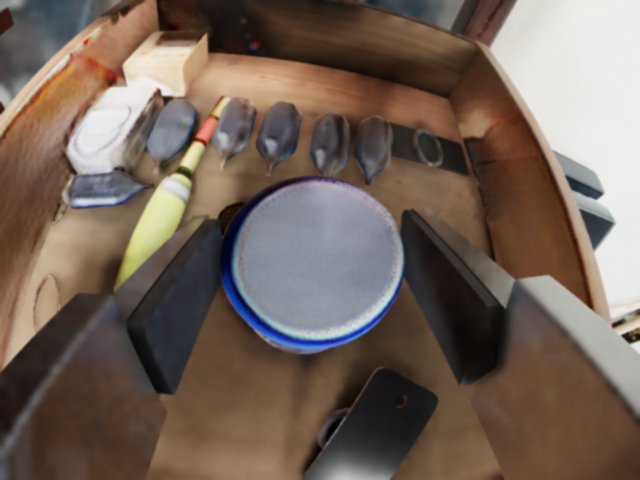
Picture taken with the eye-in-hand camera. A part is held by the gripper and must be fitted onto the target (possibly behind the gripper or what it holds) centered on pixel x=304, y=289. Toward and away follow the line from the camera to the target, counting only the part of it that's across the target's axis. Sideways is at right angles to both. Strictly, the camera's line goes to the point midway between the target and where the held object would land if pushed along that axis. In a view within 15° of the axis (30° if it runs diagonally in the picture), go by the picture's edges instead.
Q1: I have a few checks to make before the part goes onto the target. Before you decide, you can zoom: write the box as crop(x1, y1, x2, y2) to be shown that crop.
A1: crop(140, 160, 460, 480)
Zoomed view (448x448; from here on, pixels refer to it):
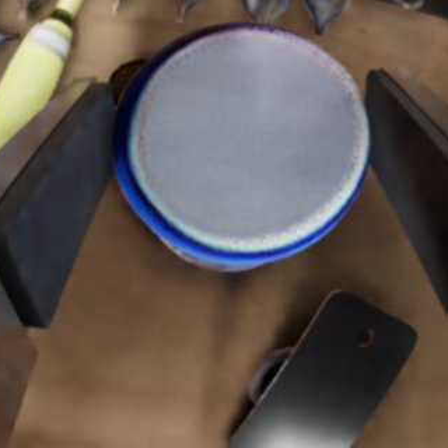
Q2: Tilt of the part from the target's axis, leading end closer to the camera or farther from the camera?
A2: Farther
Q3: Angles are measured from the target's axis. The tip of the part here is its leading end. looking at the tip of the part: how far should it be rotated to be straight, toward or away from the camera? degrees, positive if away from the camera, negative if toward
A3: -4°
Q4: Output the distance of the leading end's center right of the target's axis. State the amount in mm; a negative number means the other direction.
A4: -1.3
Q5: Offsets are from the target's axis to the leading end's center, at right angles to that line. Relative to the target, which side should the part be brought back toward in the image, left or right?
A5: Right
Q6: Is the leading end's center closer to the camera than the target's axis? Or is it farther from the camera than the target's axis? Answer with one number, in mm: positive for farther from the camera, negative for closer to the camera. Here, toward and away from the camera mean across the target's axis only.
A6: -3.4
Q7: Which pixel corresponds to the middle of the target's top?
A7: (229, 181)
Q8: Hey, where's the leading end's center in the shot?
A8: (241, 139)
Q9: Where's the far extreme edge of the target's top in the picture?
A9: (259, 110)
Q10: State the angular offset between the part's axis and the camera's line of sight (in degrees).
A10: 25
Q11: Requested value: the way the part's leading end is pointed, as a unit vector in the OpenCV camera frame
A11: [-0.01, 0.47, 0.88]
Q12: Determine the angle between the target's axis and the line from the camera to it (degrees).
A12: 21
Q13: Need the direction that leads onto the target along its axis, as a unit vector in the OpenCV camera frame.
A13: [-0.19, 0.46, 0.87]
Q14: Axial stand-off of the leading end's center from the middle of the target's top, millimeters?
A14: 31.7 mm
